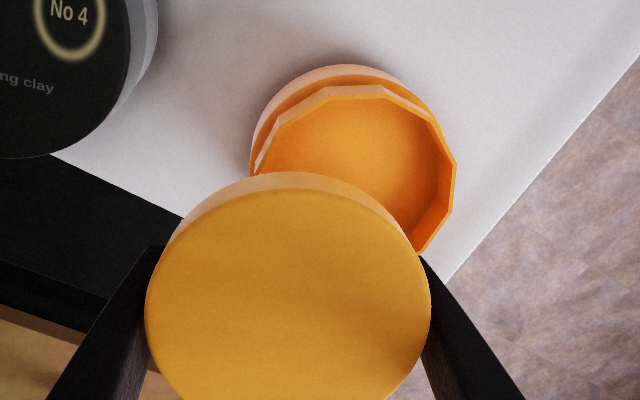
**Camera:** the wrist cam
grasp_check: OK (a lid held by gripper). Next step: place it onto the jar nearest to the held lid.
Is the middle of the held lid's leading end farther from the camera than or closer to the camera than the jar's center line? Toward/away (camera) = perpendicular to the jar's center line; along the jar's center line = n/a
Farther
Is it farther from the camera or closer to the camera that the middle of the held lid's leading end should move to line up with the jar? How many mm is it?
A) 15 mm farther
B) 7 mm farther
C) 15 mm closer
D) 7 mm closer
C
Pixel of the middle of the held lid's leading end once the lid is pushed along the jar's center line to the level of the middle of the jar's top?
(288, 246)
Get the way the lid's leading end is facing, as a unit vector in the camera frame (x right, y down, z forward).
[-0.08, -0.34, 0.94]
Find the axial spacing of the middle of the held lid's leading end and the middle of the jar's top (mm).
26
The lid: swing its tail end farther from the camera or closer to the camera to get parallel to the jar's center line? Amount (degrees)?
5.4° farther
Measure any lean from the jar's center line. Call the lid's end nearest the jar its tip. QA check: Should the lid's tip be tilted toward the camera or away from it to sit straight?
The tip should be tilted 5.4° toward the camera.
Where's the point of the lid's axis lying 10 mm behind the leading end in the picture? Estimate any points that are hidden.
(290, 312)
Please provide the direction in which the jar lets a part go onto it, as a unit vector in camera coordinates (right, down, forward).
[-0.08, -0.43, 0.90]
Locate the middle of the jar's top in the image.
(356, 194)
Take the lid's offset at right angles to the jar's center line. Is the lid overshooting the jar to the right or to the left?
left
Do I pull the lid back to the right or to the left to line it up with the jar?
right
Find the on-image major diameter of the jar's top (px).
207
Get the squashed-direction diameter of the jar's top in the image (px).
183
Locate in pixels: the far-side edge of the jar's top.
(367, 278)
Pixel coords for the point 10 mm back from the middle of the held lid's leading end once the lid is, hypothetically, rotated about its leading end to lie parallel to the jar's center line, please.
(290, 315)
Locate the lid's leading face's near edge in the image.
(264, 172)
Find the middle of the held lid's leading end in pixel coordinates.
(289, 293)
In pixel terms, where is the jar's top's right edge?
(458, 176)
